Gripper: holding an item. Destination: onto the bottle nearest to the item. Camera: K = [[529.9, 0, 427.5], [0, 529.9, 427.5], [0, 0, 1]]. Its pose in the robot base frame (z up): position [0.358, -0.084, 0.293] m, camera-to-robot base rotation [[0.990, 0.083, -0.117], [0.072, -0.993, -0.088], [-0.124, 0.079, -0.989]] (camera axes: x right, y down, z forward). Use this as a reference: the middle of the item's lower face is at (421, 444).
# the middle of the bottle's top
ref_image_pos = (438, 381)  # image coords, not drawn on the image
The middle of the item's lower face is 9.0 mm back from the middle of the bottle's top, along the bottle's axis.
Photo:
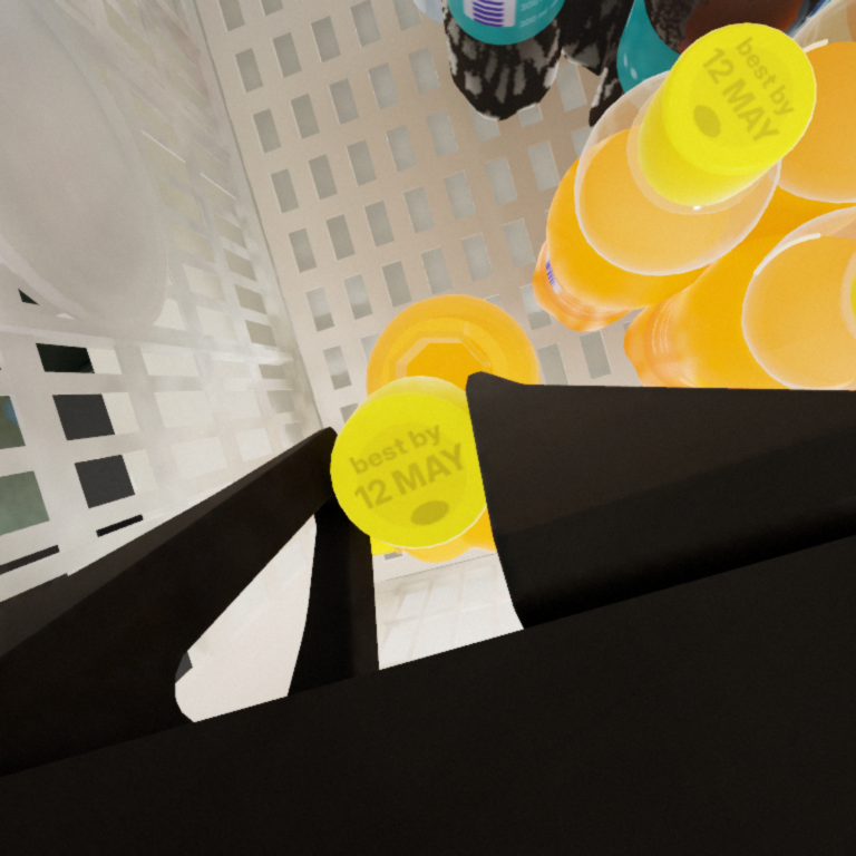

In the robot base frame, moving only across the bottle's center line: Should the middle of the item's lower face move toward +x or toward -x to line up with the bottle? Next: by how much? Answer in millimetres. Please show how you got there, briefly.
Move to the right ≈ 2.6 mm, along [1.00, 0.07, 0.00]
Move toward the bottom of the picture ≈ -12.5 mm, along [0.07, -1.00, 0.00]
x: 2.6 × 1.0 + -12.5 × 0.07 = 1.7 mm
So: 1.7 mm +x
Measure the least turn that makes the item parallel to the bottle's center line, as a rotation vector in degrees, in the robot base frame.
[-9, -3, 0]
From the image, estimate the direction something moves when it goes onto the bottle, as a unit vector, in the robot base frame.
[0.00, 0.00, -1.00]
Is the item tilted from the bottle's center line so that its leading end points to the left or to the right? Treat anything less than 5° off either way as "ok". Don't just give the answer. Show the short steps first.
Leading end at (421, 444)
10 mm back along its center line: (416, 459)
If it were straight, that would be at (413, 450)
The difference has a component of 2.5 px to the right
At about 5.48 px/mm, that's 2.5 / 5.48 = 0.5 mm
Its back end leans asin(0.5 / 10) = 3° that way, so its leading end points to the left
So: ok
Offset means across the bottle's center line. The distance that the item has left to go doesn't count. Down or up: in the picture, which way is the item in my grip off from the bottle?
down
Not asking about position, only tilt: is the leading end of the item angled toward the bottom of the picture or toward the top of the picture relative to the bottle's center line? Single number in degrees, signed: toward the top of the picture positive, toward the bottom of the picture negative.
10
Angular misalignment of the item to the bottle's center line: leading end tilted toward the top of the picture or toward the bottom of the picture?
up
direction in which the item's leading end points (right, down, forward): [0.08, -0.25, 0.97]
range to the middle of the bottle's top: 11.4 cm
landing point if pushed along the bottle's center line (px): (426, 439)
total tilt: 10°
